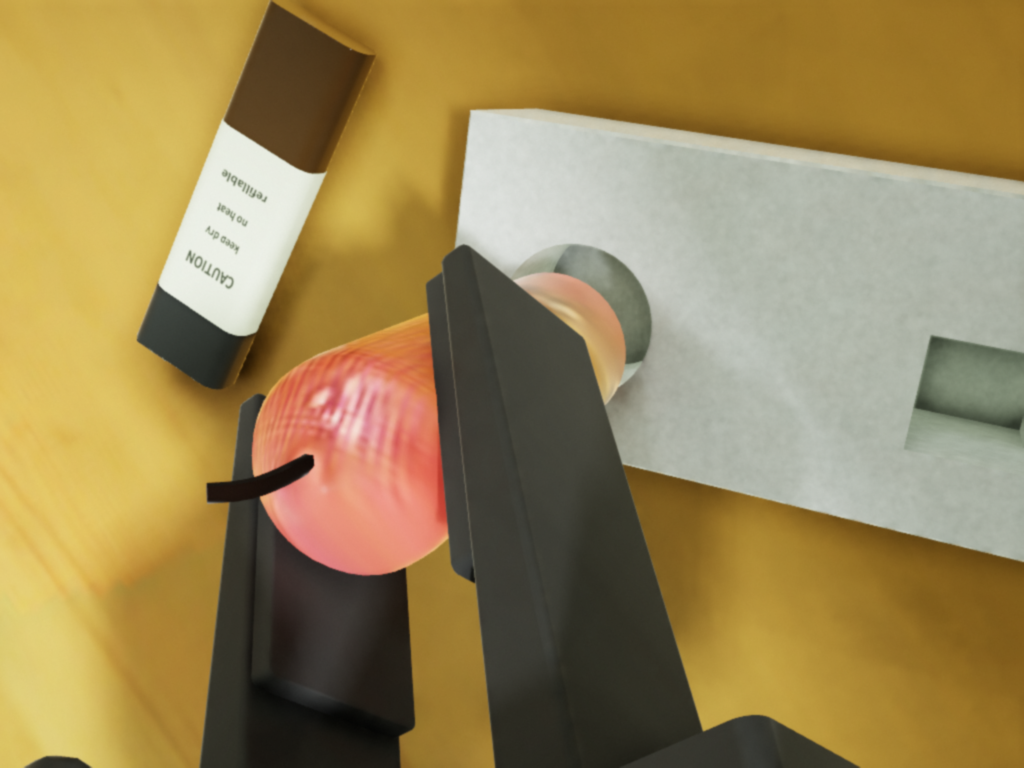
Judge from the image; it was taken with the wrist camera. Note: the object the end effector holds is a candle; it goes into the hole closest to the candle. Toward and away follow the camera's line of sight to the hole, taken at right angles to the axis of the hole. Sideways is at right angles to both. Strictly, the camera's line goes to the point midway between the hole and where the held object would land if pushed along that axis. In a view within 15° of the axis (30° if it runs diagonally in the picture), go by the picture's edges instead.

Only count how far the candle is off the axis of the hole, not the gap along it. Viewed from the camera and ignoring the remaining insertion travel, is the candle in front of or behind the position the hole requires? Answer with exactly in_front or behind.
behind

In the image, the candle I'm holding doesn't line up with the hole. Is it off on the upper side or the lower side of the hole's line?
lower

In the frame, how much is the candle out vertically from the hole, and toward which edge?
1.9 mm, toward the bottom edge
